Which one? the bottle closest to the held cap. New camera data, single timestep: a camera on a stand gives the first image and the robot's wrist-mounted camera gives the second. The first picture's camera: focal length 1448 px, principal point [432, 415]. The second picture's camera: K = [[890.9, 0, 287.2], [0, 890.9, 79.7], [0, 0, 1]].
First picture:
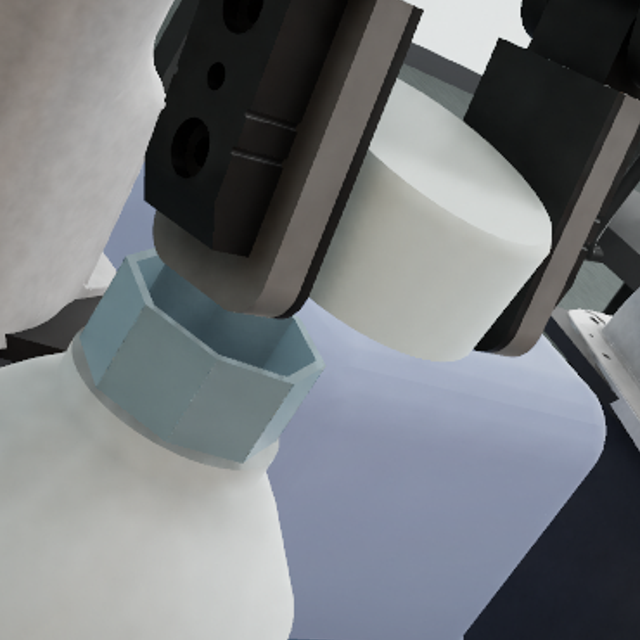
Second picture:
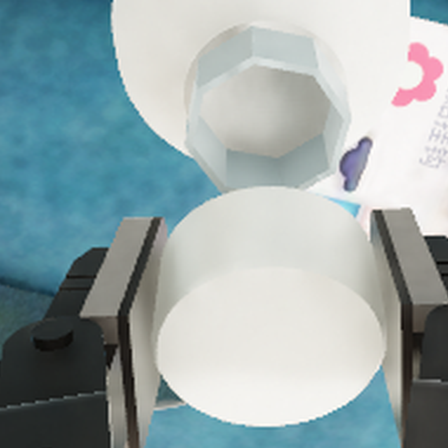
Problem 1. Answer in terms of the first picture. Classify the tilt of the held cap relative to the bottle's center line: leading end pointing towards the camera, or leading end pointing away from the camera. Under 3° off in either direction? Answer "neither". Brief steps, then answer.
If it were straight, the held cap would be seen about 72° from end-on
It's seen about 68° from end-on
Its rear end leans 72 - 68 = 4° towards the camera, so its leading end points away from the camera
Answer: away

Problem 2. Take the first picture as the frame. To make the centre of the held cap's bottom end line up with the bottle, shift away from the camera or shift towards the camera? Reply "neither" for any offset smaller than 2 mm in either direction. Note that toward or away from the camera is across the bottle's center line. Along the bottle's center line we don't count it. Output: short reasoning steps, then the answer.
The first picture: leading end at [357, 260], bottle at [228, 311]
The second picture: leading end at [268, 271], bottle at [267, 132]
Let g be the gap along the axis, d the offset away from the first picture's camera, and s the offset to the right in the first picture
s ≈ 10.5 mm
In the first picture it looks 13.8 mm out along the axis: 0.92 g + 0.38 d - 0.01 s = 13.8
In the second picture it looks 23.2 mm out along the axis: 0.49 g - 0.6 d + 0.63 s = 23.2
Solving: g = 19.8 mm, d = -11.4 mm
Answer: away

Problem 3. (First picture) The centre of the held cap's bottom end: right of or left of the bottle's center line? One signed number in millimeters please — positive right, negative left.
10.5

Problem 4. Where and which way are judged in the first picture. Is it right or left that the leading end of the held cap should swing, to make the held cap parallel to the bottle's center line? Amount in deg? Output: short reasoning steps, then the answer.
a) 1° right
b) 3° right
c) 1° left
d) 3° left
Leading end at [357, 260]
10 mm back along its center line: [403, 198]
If it were straight, that would be at [400, 194]
The difference has a component of 4.8 px right
At about 8.3 px/mm, that's 4.8 / 8.3 = 0.6 mm
Its rear end leans asin(0.6 / 10) = 3° that way, so its leading end points left
Answer: b
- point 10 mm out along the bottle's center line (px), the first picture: [264, 252]
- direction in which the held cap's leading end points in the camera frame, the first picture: [-0.58, 0.70, 0.42]
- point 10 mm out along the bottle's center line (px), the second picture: [269, 161]
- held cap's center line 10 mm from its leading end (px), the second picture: [269, 316]
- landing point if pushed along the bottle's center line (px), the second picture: [265, 205]
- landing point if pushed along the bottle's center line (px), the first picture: [278, 383]
